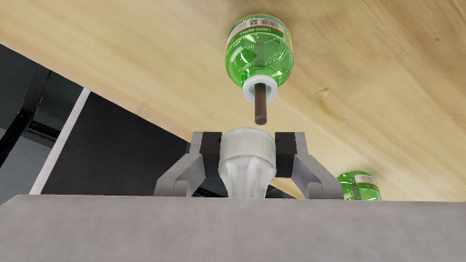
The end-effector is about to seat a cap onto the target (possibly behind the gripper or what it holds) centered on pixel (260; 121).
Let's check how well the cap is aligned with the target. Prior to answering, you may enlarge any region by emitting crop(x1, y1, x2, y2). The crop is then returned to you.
crop(160, 60, 300, 200)
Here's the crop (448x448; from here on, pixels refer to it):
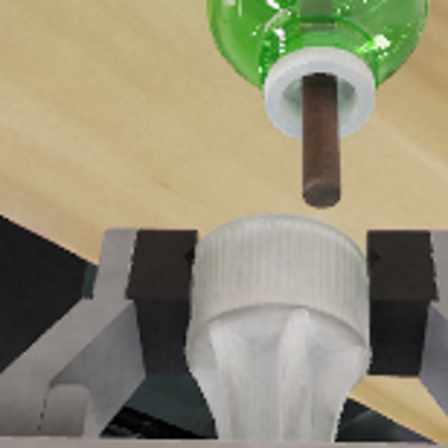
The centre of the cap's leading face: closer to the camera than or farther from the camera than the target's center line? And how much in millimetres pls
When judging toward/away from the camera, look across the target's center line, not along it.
Closer, 1.9 mm
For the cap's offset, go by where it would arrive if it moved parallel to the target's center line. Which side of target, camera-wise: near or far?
Near.
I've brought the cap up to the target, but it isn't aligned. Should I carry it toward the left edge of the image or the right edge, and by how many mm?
The right edge, 7.3 mm
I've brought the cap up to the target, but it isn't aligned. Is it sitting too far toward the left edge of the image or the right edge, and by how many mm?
The left edge, 7.3 mm
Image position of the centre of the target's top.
[321, 196]
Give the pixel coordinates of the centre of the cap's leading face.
[278, 271]
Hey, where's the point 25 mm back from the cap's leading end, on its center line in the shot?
[276, 405]
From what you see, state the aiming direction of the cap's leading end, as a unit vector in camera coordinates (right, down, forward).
[0.04, -0.75, 0.67]
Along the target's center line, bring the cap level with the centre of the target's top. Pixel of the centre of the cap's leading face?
[279, 189]
